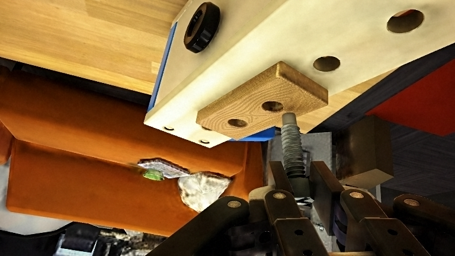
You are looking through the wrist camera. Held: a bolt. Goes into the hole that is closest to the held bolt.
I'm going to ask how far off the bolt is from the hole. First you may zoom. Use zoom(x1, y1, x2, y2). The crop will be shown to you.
zoom(230, 70, 330, 170)
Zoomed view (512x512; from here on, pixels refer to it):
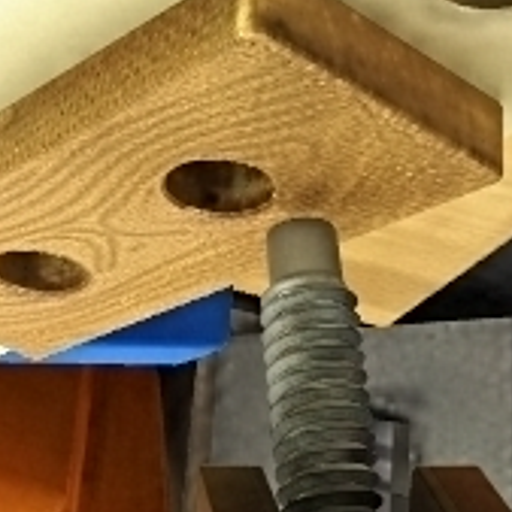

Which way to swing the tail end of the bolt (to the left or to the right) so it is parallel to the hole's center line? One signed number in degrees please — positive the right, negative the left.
-8

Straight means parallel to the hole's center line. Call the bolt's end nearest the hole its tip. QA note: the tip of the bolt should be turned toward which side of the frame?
Right

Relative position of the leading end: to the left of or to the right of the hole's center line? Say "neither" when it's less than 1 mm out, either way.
Right
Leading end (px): (300, 232)
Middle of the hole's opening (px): (219, 189)
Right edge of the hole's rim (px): (274, 193)
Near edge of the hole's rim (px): (219, 161)
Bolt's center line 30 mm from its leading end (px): (326, 469)
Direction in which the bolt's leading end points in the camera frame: [0.00, -0.89, 0.46]
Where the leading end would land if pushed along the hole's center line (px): (302, 199)
